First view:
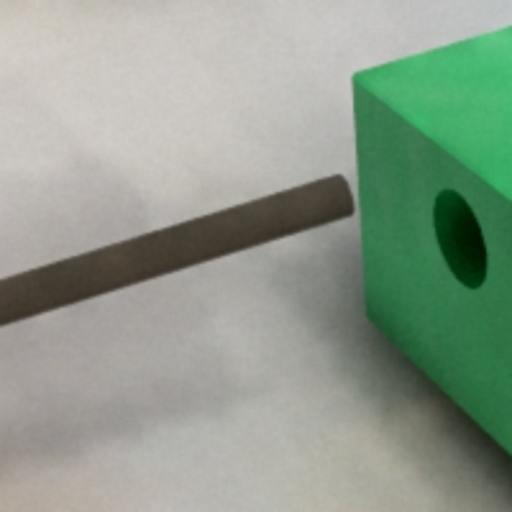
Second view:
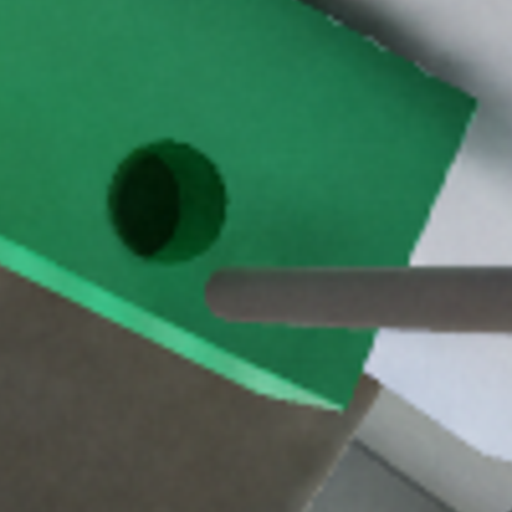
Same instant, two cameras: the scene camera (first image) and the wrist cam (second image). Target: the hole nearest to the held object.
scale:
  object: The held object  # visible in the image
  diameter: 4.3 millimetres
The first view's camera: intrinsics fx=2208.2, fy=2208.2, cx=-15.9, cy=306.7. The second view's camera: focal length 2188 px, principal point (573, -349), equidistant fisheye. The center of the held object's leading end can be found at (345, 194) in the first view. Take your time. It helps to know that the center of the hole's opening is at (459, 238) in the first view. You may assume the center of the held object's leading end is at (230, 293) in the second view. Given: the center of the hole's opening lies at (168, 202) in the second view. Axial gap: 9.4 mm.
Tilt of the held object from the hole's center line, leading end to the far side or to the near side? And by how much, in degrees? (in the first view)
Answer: 5.7° to the near side
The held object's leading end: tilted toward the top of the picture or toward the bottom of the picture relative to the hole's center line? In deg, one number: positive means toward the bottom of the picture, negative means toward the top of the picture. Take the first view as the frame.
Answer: 0.0
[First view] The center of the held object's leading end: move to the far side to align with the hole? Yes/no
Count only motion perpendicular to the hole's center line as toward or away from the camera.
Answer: no
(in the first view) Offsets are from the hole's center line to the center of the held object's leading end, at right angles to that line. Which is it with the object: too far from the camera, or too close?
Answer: Too far from the camera, 1.3 mm.
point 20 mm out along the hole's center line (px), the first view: (273, 298)
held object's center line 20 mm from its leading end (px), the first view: (151, 255)
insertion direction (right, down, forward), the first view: [0.93, -0.29, 0.22]
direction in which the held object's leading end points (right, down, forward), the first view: [0.95, -0.30, 0.12]
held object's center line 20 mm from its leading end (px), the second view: (348, 297)
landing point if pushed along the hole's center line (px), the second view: (193, 289)
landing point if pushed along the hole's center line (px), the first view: (431, 168)
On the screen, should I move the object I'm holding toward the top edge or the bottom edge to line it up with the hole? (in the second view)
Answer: top
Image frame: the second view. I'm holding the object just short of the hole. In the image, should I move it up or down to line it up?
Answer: up
